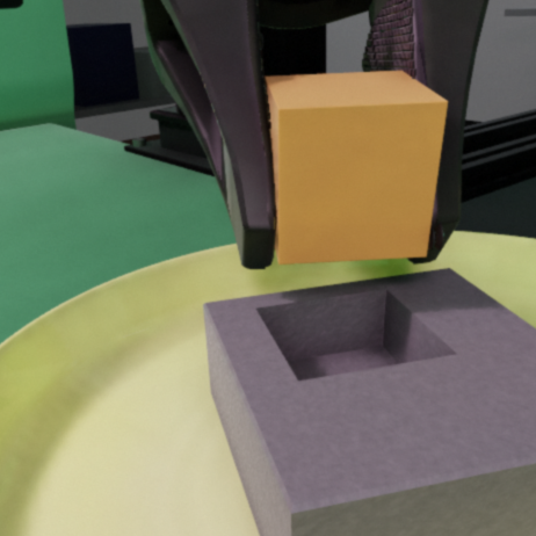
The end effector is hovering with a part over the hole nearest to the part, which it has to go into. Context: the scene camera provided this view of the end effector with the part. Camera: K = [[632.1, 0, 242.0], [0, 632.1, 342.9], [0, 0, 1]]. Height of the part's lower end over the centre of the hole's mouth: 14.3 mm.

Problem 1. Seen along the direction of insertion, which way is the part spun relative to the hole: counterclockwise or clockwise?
It's spun clockwise.
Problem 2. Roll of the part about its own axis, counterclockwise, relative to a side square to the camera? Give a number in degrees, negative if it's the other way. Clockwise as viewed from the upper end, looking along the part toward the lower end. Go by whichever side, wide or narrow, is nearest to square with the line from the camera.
12
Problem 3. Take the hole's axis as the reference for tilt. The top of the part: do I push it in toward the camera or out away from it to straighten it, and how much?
Out away from the camera, 4 degrees
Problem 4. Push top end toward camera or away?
away
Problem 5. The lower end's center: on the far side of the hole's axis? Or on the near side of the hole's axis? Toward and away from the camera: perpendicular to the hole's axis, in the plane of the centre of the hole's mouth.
far side
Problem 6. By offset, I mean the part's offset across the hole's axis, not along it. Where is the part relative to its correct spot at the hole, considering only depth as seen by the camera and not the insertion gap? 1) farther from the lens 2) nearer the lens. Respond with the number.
1
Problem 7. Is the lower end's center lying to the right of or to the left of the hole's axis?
left
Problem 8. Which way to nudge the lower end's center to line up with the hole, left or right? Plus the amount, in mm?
right, 2.4 mm
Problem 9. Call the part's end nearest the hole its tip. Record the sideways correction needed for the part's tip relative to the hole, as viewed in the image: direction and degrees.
Right, 2°
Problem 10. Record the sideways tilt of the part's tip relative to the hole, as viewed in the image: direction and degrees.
Left, 2°
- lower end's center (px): (339, 231)
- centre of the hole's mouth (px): (347, 329)
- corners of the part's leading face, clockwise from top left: (265, 209), (389, 203), (426, 257), (278, 265)
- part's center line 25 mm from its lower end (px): (345, 112)
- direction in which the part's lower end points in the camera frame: [0.03, 0.84, 0.54]
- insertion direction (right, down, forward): [0.05, 0.88, 0.48]
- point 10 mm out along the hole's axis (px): (349, 283)
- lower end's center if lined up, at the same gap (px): (350, 263)
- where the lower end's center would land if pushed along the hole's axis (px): (337, 291)
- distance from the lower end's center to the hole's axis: 18.7 mm
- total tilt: 4°
